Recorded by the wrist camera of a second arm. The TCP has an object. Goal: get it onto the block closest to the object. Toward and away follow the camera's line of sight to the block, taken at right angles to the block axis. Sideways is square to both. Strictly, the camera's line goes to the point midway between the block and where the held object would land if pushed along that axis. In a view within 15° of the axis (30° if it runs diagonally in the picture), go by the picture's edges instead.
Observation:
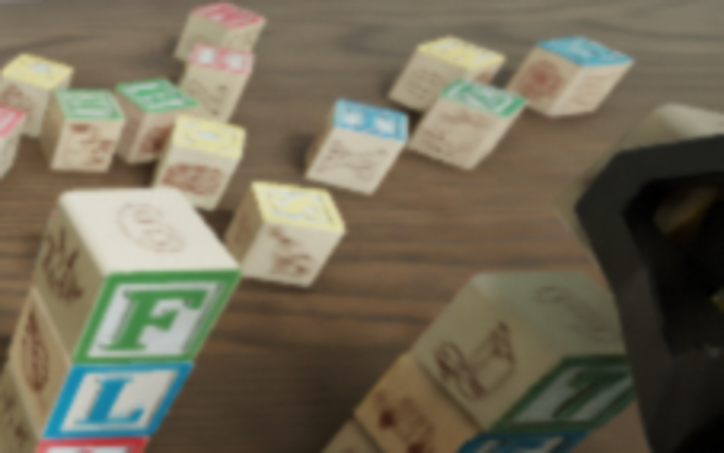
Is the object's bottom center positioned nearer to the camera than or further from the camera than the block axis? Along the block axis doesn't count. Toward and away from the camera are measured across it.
nearer
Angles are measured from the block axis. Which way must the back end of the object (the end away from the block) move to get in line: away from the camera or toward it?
Toward it
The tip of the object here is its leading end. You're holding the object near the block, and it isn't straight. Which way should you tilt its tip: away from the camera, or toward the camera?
away
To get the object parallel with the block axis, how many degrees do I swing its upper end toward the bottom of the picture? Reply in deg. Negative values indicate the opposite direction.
-6
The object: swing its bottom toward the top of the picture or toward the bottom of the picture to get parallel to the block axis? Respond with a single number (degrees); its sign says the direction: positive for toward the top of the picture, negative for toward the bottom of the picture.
-6
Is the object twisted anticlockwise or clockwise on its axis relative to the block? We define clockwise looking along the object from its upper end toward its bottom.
clockwise
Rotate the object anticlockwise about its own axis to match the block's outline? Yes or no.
yes
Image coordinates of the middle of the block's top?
[576, 309]
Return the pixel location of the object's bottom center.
[646, 262]
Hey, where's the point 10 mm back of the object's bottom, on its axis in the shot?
[688, 229]
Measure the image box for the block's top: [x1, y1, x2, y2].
[472, 268, 692, 356]
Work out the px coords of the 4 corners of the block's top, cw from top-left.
[472, 272], [583, 268], [692, 352], [569, 356]
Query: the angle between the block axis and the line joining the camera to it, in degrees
61
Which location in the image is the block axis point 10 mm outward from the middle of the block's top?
[606, 279]
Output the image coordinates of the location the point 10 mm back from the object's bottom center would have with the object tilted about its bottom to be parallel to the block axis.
[681, 228]
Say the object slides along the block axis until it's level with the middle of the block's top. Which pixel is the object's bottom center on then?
[583, 324]
